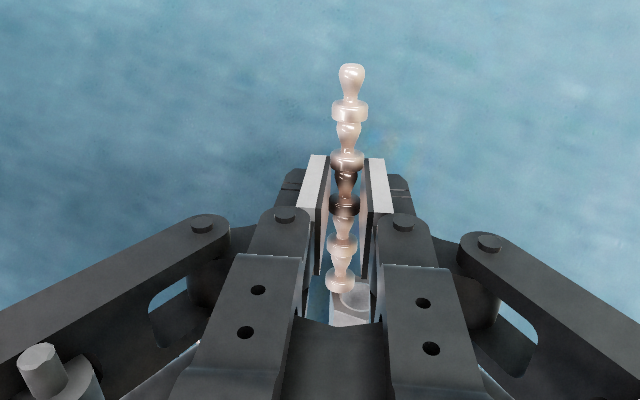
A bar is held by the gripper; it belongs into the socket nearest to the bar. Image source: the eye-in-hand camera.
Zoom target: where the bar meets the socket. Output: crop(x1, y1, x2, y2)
crop(260, 200, 400, 340)
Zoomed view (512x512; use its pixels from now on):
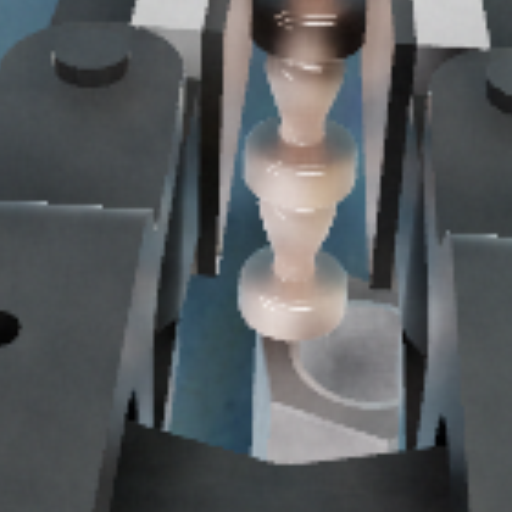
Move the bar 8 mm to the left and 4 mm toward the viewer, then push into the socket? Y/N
No. That move goes the wrong way. Swing the bar's tail end 3° toward the viewer, pivoting on its leading end. Move the bar 8 mm to the right and 4 mm toward the viewer. Then push it straight in.
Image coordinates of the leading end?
(291,309)
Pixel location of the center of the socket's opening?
(366,352)
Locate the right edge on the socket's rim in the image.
(434,358)
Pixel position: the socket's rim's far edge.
(367,306)
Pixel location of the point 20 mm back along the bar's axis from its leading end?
(301,146)
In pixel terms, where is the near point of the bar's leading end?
(287,344)
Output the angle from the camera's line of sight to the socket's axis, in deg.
47
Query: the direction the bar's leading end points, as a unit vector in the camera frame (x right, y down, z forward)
[-0.02, 0.89, 0.45]
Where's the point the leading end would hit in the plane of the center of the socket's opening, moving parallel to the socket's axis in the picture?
(291,318)
